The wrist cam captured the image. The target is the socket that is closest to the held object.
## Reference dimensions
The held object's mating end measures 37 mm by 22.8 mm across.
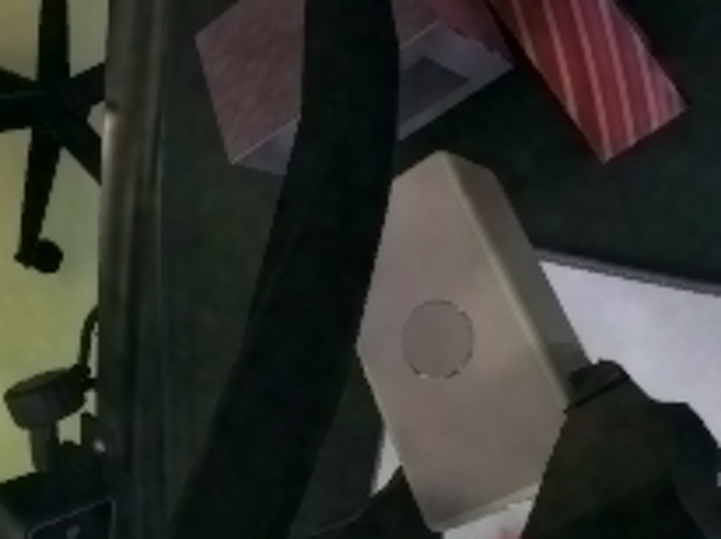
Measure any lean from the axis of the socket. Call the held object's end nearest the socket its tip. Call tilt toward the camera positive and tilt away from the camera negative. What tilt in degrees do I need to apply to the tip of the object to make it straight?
+3.7°

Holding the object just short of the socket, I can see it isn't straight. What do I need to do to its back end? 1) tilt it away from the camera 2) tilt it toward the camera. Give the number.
1

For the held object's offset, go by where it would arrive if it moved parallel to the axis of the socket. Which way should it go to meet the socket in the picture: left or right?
Right

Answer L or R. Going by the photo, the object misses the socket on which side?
L
